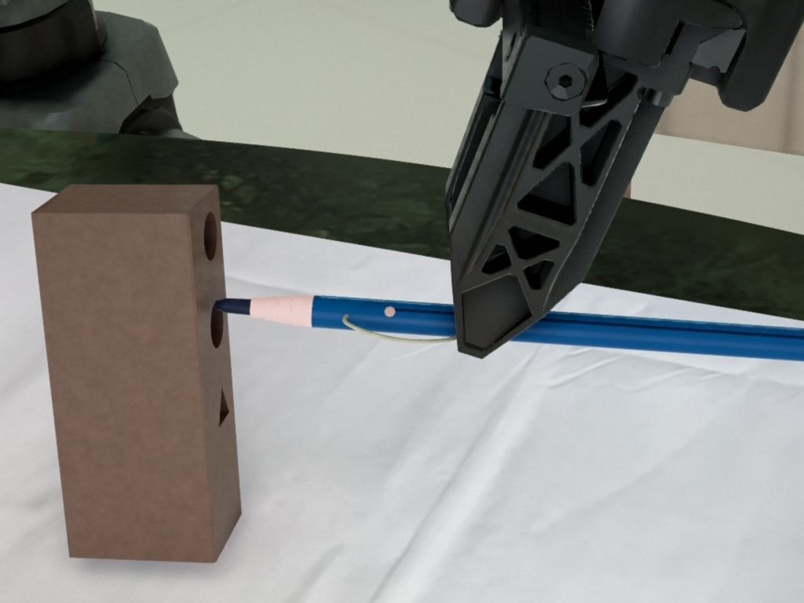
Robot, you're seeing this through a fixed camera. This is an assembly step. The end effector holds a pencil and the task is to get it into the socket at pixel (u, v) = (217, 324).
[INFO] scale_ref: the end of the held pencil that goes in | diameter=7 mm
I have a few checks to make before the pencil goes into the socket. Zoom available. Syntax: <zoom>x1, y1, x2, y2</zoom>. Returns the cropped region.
<zoom>140, 230, 350, 440</zoom>
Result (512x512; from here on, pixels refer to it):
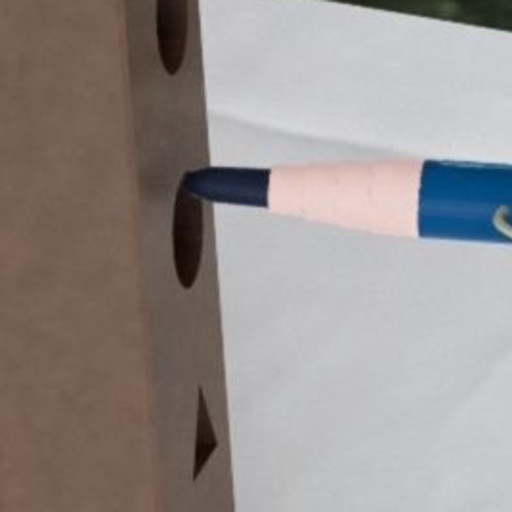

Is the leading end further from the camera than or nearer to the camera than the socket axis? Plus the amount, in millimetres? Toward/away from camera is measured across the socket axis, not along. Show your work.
Leading end at (182,182), socket at (188,229)
Gap along the axis ≈ 1.1 mm
Pushed straight in, it lands at (170,182)
Its miss has a component of 18.5 px nearer to the camera
Scale that way ≈ 2.93 px/mm
Offset = 18.5 / 2.93 = 6.3 mm
So: 6.3 mm nearer

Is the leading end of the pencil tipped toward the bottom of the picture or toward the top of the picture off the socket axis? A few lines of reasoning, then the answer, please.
Leading end at (182,182)
20 mm back along its center line: (406,198)
If it were straight, that would be at (404,185)
The difference has a component of 12.3 px toward the bottom of the picture
At about 11.39 px/mm, that's 12.3 / 11.39 = 1.1 mm
Its tail end leans asin(1.1 / 20) = 3° that way, so its leading end points toward the top of the picture
So: up

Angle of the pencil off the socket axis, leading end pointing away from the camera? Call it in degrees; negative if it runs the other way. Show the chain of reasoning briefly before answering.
Leading end at (182,182)
20 mm back along its center line: (406,198)
If it were straight, that would be at (404,185)
The difference has a component of 4.3 px further from the camera
At about 2.3 px/mm, that's 4.3 / 2.3 = 1.9 mm
Its tail end leans asin(1.9 / 20) = 5° that way, so its leading end points nearer to the camera
So: -5
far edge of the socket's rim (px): (203,229)
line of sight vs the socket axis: 75°
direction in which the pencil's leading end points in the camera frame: [-1.00, -0.07, 0.05]
